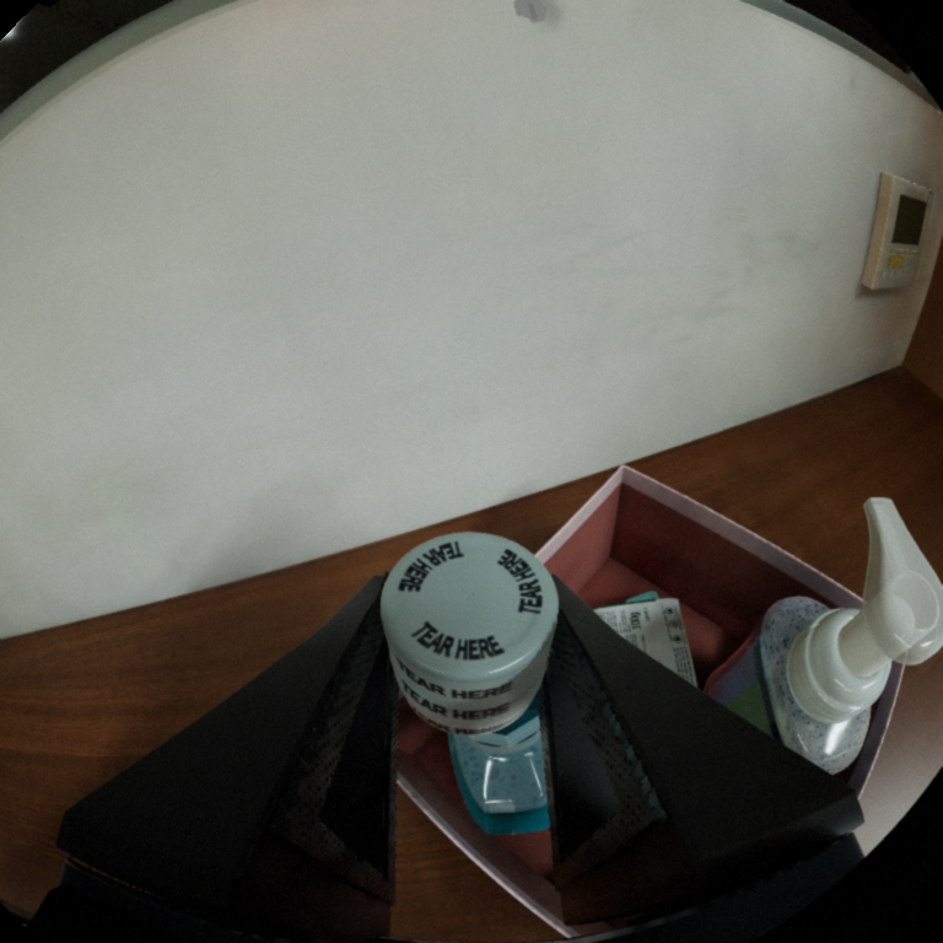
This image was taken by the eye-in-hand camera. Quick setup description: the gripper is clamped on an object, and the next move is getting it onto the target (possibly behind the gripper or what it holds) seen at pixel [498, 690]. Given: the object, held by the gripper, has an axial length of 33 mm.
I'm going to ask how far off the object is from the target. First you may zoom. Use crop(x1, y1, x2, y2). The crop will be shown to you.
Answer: crop(330, 560, 610, 840)
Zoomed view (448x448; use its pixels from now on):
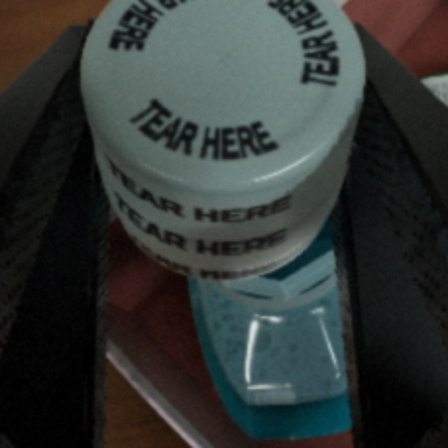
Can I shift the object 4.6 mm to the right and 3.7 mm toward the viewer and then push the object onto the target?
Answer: No. Tilt the object's top 9.6° to the left and 2.2° toward the viewer, pivoting on its lower end. Then make that move, and push it straight on.
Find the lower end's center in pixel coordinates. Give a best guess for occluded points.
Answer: x=223, y=179
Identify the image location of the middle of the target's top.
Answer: x=268, y=209
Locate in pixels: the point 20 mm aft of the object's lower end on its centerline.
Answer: x=223, y=113
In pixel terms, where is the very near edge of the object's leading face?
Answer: x=263, y=276
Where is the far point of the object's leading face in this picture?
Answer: x=188, y=92
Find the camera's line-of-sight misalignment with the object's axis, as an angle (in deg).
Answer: 23.9°
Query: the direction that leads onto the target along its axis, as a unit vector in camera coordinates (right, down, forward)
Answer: [0.14, 0.70, 0.70]
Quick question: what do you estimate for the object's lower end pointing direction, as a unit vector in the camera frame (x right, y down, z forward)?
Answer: [0.00, 0.77, 0.64]
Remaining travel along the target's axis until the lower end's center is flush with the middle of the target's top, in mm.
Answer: 10.4 mm
